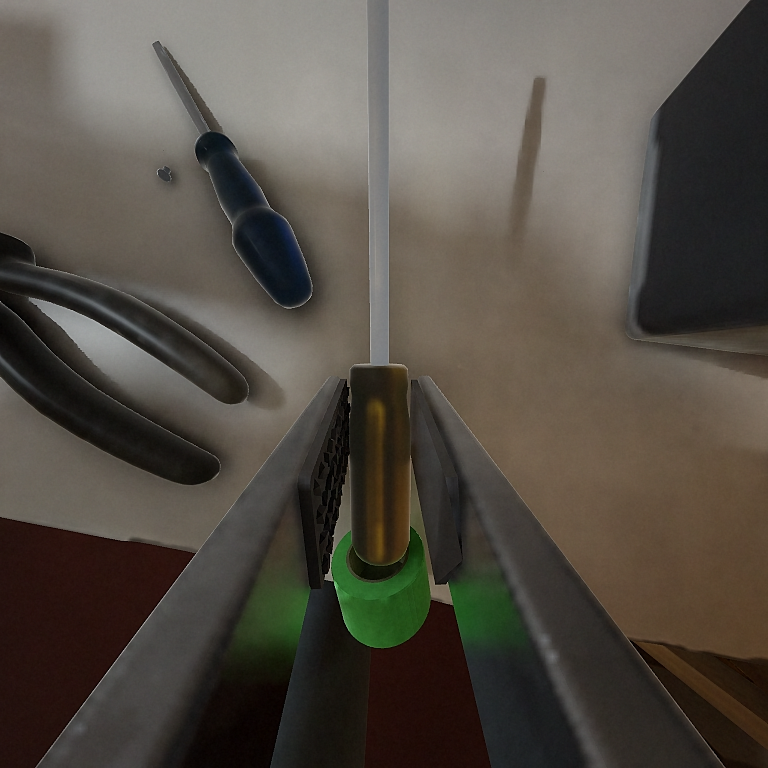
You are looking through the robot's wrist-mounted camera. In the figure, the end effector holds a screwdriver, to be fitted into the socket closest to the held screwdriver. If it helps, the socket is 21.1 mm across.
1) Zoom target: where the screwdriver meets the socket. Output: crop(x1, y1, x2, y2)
crop(180, 340, 530, 690)
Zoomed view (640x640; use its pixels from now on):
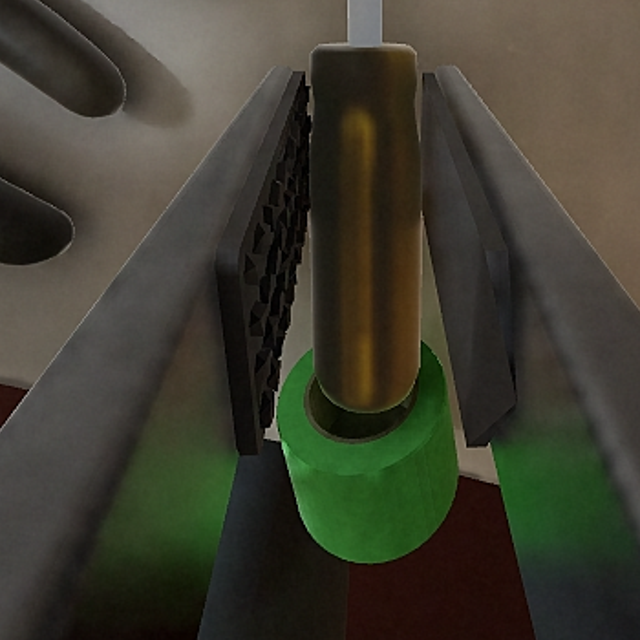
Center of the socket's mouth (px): (360, 388)
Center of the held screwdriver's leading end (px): (366, 382)
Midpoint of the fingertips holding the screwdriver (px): (364, 132)
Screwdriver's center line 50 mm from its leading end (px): (364, 130)
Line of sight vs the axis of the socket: 44 deg
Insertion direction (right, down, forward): [0.16, 0.95, 0.26]
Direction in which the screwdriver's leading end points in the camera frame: [0.01, 0.99, 0.16]
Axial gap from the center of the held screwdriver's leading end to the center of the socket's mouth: 0.32 cm
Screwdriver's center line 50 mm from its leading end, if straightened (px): (319, 143)
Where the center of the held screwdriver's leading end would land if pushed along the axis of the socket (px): (369, 395)
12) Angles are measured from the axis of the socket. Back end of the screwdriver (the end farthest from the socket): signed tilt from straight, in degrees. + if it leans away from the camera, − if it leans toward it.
5°
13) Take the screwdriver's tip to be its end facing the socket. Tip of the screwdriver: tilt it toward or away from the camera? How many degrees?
Away, 5°
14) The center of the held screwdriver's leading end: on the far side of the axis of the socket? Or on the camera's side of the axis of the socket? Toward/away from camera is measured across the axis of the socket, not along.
Camera's side
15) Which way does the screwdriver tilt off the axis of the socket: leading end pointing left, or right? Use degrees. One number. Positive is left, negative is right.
9
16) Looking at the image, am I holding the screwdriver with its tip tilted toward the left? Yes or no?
Yes
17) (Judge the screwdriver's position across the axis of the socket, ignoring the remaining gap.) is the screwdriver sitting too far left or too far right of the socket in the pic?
too far right
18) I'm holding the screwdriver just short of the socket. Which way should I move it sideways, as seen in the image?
Left.
